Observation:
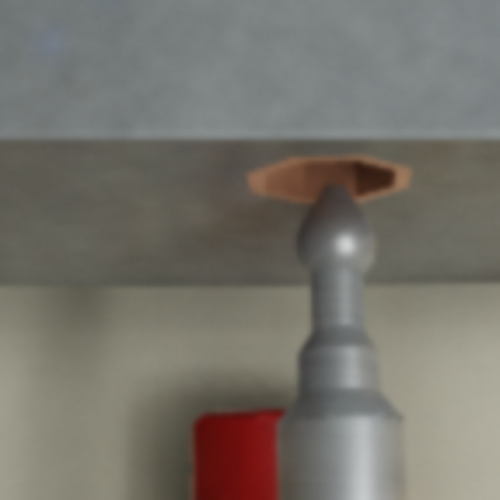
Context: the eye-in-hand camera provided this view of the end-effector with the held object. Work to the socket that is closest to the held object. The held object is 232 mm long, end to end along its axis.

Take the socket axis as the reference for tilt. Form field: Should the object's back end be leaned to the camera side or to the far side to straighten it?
The back end should be leaned 3° to the far side.
